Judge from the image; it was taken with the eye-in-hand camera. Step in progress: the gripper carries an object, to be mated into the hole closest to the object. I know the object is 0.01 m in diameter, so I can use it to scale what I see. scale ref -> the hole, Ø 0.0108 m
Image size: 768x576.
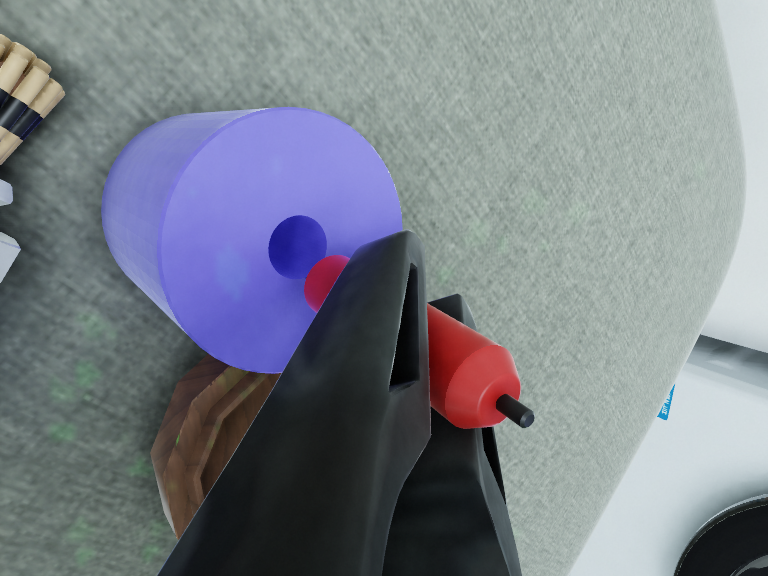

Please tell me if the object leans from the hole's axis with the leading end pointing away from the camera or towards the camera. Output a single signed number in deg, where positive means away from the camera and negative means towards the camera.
0.4
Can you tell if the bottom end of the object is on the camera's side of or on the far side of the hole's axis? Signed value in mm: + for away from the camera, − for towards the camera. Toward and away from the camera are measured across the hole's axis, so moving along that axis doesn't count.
3
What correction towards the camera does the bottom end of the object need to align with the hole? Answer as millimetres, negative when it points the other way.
3
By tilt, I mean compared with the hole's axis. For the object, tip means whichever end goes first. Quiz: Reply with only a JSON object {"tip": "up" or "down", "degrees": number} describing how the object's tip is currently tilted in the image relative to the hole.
{"tip": "up", "degrees": 6.1}
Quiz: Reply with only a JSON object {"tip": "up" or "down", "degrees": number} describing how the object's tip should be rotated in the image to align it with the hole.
{"tip": "down", "degrees": 6.1}
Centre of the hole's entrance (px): (298, 247)
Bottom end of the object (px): (332, 284)
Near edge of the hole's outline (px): (271, 236)
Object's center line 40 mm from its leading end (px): (514, 410)
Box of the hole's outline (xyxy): [268, 215, 326, 279]
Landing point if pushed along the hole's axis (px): (306, 273)
